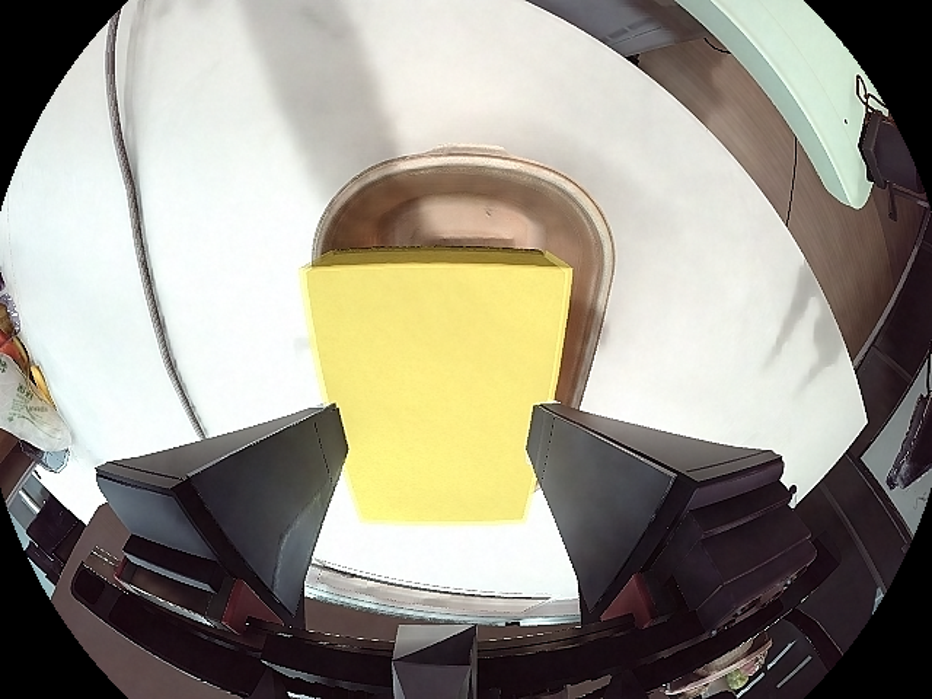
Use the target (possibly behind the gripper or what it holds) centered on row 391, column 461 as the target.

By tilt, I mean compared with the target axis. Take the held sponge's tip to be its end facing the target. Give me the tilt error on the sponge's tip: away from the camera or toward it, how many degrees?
Away from the camera, 4°
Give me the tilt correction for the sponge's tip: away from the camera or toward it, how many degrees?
Toward the camera, 4°
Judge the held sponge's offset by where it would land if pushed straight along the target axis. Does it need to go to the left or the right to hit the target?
right
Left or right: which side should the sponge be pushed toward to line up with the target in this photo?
right
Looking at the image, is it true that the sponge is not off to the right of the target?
Yes
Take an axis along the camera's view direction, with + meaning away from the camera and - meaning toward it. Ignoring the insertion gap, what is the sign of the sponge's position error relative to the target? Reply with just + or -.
-
